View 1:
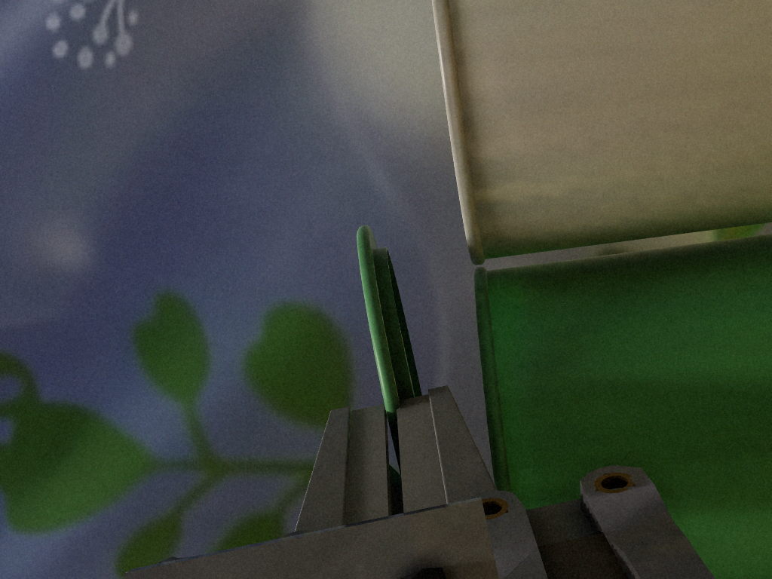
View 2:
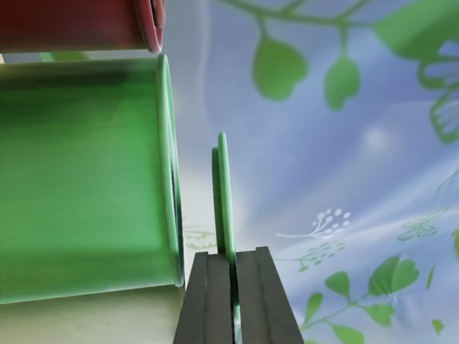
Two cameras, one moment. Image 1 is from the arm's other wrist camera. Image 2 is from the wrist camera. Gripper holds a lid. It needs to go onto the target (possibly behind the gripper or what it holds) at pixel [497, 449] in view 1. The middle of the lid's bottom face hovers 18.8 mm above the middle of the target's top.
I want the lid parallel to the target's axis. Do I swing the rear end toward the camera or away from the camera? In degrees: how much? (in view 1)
Away, 4°

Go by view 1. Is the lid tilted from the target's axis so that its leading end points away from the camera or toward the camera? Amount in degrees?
Away, 4°

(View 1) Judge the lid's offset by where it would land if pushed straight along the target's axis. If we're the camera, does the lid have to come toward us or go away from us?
away from us

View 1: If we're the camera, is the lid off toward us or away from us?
toward us

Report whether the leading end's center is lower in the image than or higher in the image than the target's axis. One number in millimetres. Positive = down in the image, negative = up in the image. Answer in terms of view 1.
-20.3

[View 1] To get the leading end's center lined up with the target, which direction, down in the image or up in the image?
Down

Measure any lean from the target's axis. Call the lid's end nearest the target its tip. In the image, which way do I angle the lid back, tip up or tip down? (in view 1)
Tip down

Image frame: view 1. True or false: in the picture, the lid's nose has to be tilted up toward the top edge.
False
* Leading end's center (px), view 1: (415, 382)
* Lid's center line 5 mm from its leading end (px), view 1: (397, 386)
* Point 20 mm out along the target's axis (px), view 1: (426, 456)
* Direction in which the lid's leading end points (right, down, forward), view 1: [0.98, -0.21, -0.04]
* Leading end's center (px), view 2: (219, 224)
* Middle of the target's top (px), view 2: (175, 170)
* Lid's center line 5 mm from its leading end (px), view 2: (230, 224)
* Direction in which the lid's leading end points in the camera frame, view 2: [-1.00, 0.09, 0.01]
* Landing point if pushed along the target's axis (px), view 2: (180, 228)
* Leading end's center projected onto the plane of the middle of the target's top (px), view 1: (486, 374)
